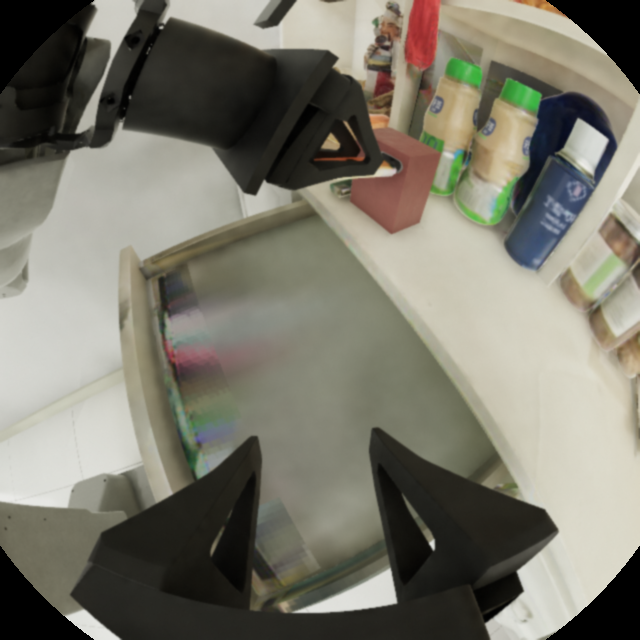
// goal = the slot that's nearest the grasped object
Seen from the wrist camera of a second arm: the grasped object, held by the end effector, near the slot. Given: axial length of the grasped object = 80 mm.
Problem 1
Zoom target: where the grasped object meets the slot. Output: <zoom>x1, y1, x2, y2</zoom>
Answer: <zoom>340, 130, 440, 230</zoom>
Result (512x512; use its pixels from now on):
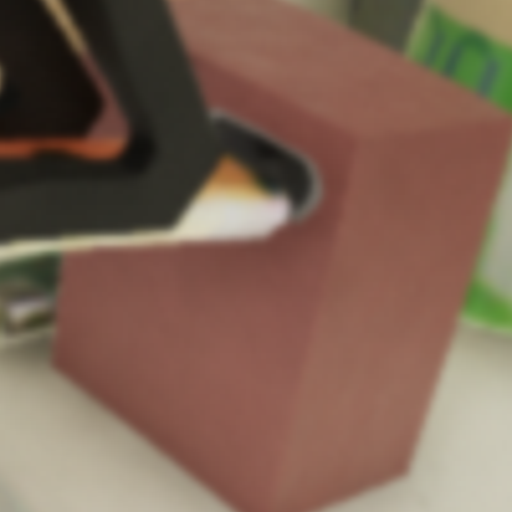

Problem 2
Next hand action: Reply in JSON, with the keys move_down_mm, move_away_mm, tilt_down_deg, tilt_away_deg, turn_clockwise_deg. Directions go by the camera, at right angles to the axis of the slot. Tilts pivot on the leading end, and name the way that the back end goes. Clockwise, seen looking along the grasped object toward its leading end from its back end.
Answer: {"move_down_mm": -3.3, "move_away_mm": 0.2, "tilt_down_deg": 8, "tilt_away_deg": 4, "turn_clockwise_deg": 0}
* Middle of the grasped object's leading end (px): x=239, y=188
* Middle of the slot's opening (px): x=257, y=164
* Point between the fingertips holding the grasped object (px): x=134, y=162
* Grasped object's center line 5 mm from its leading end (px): x=217, y=188
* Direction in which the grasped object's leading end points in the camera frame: [0.83, -0.36, 0.43]
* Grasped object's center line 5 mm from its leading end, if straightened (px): x=216, y=193
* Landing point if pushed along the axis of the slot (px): x=263, y=183
